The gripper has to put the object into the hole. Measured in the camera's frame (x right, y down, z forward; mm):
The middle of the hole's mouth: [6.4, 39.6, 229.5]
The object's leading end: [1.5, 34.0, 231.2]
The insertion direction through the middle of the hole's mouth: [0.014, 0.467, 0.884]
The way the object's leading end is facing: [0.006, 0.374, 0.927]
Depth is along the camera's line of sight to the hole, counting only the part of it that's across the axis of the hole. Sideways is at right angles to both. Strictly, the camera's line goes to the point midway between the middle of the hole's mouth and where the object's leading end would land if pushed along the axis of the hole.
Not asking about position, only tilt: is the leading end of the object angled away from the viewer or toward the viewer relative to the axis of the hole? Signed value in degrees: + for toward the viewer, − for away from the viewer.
-6
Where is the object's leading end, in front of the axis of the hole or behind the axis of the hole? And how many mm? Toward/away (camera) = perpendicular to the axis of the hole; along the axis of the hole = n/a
5.7 mm behind
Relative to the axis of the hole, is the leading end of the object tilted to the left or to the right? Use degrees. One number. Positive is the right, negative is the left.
-1
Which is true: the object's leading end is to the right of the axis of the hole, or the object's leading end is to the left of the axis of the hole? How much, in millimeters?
5.0 mm left
